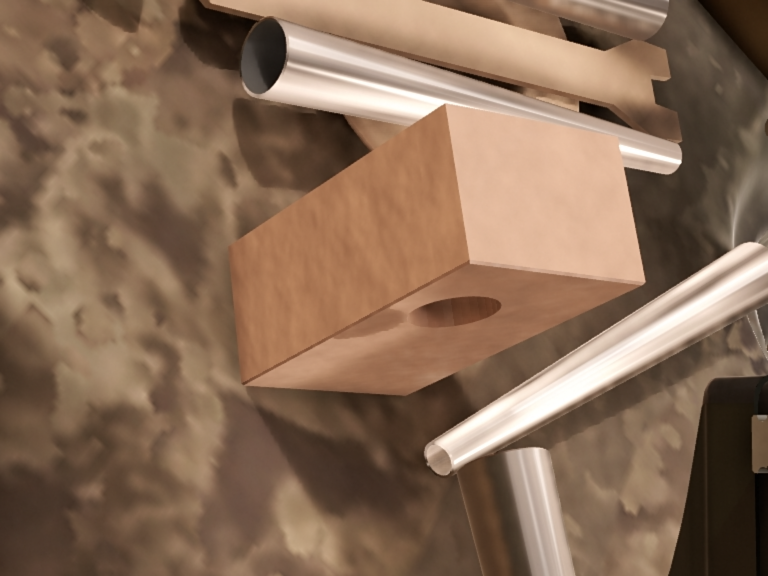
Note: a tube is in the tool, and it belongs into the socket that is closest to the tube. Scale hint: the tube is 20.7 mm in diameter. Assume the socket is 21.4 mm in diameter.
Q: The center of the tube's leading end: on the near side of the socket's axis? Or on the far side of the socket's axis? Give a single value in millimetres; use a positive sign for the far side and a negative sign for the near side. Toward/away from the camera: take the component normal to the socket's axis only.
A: -0.1
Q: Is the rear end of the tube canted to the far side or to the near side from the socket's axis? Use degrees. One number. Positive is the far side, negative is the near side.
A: -1
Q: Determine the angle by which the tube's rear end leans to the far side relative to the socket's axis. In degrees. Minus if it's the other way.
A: -1
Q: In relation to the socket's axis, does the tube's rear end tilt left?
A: No
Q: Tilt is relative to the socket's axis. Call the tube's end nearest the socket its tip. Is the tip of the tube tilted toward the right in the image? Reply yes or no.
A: no
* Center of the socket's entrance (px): (454, 312)
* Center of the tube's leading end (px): (502, 461)
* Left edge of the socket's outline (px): (406, 319)
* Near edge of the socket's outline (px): (451, 298)
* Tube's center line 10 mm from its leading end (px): (513, 506)
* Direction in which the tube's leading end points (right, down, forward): [-0.20, -0.92, 0.33]
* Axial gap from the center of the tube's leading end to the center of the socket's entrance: 35.4 mm
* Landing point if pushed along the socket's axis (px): (478, 308)
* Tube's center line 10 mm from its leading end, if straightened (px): (509, 506)
